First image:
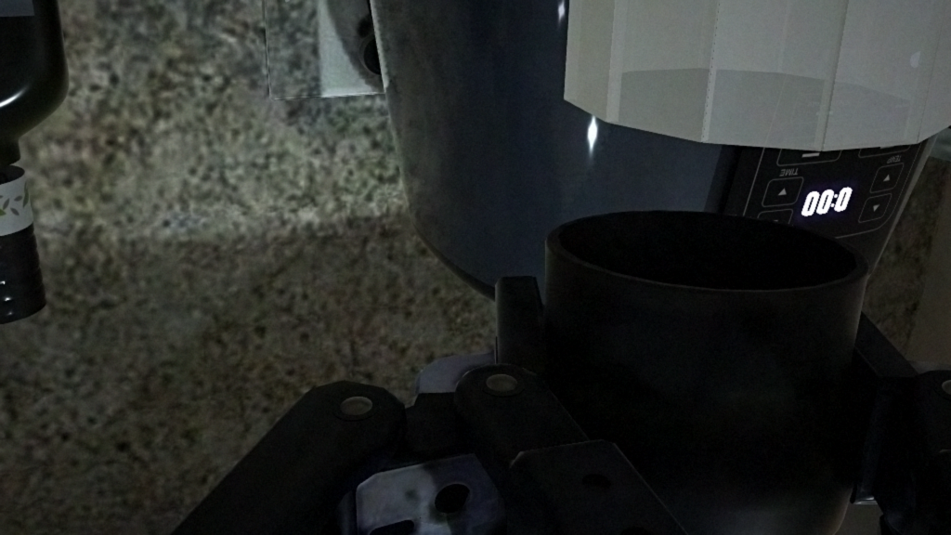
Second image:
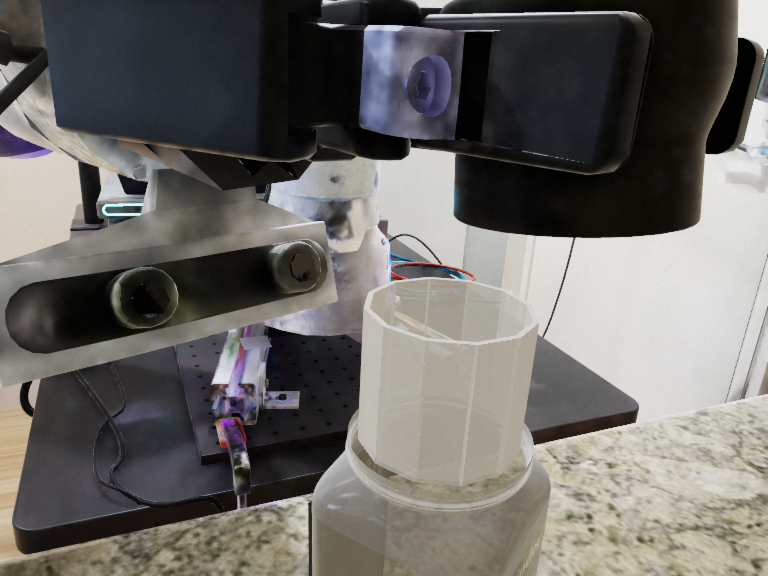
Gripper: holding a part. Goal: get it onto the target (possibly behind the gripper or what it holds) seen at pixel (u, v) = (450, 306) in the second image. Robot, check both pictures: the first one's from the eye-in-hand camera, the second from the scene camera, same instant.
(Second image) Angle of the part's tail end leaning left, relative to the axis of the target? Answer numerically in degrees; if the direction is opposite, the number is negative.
5
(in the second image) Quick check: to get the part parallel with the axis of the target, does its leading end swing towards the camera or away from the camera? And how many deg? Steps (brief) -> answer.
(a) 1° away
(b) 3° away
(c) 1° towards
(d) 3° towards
If it were straight, the part would be seen about 78° from end-on
It's seen about 81° from end-on
Its tail end leans 81 - 78 = 3° away from the camera, so its leading end points towards the camera
Final answer: b
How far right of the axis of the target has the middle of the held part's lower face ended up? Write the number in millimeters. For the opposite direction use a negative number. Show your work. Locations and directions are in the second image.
Leading end at [570, 215], target at [450, 306]
Gap along the axis ≈ 27.0 mm
Pushed straight on, it lands at [550, 338]
Its miss has a component of 103.1 px right
Scale that way ≈ 4.49 px/mm
Offset = 103.1 / 4.49 = 23.0 mm
Final answer: 23.0
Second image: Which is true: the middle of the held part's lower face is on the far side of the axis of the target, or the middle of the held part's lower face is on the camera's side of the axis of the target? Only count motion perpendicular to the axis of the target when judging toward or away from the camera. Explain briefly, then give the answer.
The second image: leading end at [570, 215], target at [450, 306]
The first image: leading end at [702, 243], target at [747, 100]
Let g be the gap along the axis, d the offset away from the second image's camera, and s the offset to the right in the second image
s ≈ 23.0 mm
In the second image it looks 20.4 mm out along the axis: 0.93 g + 0.37 d - 0.03 s = 20.4
In the first image it looks -3.5 mm across the axis (right is positive): 0.96 d + 0.29 s = -3.5
Solving: g = 26.9 mm, d = -10.6 mm
Final answer: Camera's side
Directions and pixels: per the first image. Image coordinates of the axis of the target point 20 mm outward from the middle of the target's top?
[724, 264]
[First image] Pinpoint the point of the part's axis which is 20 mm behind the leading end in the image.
[691, 367]
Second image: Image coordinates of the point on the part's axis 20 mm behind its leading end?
[577, 111]
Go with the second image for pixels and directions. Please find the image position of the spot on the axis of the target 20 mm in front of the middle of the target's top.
[458, 225]
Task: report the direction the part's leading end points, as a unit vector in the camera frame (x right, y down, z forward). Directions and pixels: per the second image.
[0.01, 0.96, 0.28]
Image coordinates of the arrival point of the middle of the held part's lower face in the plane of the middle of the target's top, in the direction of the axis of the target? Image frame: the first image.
[725, 61]
